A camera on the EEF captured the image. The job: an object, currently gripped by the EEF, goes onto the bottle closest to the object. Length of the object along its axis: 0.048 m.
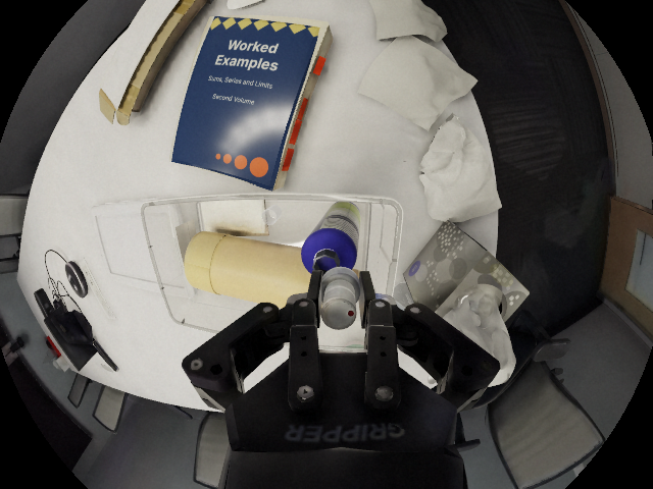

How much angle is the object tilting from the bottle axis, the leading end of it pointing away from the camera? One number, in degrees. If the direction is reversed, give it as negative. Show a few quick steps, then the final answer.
If it were straight, the object would be seen about 31° from end-on
It's seen about 19° from end-on
Its back end leans 31 - 19 = 12° closer to the camera, so its leading end points farther from the camera
So: 12

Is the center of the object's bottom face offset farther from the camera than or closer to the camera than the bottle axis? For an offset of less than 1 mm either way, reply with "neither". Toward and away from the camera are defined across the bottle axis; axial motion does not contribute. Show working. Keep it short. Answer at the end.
Leading end at [340, 285], bottle at [325, 267]
Gap along the axis ≈ 29.5 mm
Pushed straight on, it lands at [341, 266]
Its miss has a component of 2.5 px closer to the camera
Scale that way ≈ 1.08 px/mm
Offset = 2.5 / 1.08 = 2.3 mm
So: Closer

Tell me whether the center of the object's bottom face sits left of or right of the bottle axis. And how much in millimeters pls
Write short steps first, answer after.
Leading end at [340, 285], bottle at [325, 267]
Gap along the axis ≈ 29.5 mm
Pushed straight on, it lands at [341, 266]
Its miss has a component of 15.9 px right
Scale that way ≈ 1.21 px/mm
Offset = 15.9 / 1.21 = 13.1 mm
So: Right, 13.1 mm

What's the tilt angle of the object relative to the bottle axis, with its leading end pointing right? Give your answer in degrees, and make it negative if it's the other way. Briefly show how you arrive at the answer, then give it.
Leading end at [340, 285]
30 mm back along its center line: [341, 301]
If it were straight, that would be at [338, 310]
The difference has a component of 1.5 px right
At about 1.67 px/mm, that's 1.5 / 1.67 = 0.9 mm
Its back end leans asin(0.9 / 30) = 2° that way, so its leading end points left
So: -2
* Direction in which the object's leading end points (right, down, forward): [0.04, -0.16, 0.99]
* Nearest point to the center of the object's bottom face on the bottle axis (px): [321, 285]
